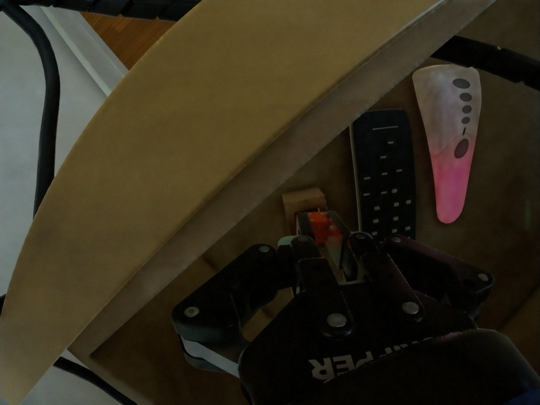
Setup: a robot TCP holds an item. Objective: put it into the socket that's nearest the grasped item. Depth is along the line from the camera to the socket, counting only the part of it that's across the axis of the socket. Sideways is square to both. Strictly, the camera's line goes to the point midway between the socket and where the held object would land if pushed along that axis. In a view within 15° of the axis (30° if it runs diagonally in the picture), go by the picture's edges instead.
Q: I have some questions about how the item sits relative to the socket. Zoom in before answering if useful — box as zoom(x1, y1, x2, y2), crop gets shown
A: zoom(260, 170, 360, 270)
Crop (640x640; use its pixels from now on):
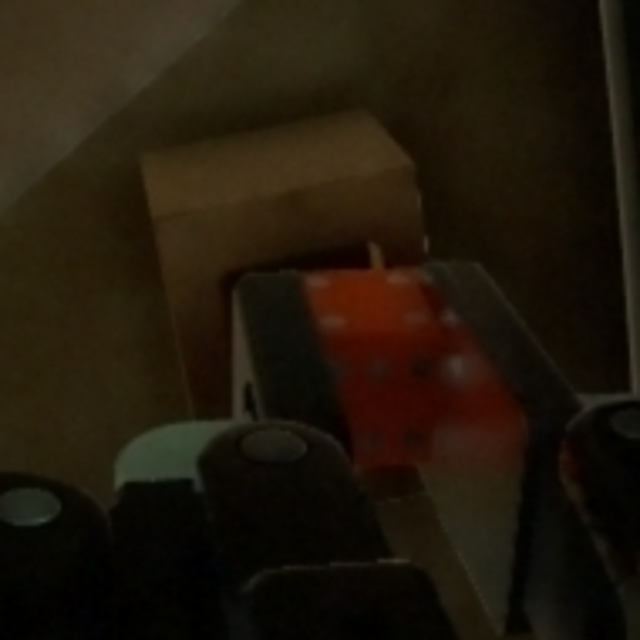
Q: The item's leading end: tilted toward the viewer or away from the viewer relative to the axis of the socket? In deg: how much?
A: 9° toward
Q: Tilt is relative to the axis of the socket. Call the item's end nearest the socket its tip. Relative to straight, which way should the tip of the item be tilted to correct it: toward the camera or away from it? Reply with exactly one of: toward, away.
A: away
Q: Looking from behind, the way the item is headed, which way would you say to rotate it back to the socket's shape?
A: Counterclockwise.
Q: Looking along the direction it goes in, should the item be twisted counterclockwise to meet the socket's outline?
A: Yes.
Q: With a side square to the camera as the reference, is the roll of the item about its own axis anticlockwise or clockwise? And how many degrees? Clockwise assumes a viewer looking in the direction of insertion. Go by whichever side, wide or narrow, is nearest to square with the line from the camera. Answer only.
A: 22° clockwise
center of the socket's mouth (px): x=311, y=332
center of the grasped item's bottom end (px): x=346, y=330
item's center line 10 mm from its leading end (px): x=365, y=378
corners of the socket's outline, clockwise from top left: x=215, y=272, x=379, y=238, x=402, y=391, x=244, y=424
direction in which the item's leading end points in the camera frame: [-0.04, -0.41, 0.91]
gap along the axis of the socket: 3.7 mm
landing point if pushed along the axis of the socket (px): x=341, y=319
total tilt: 10°
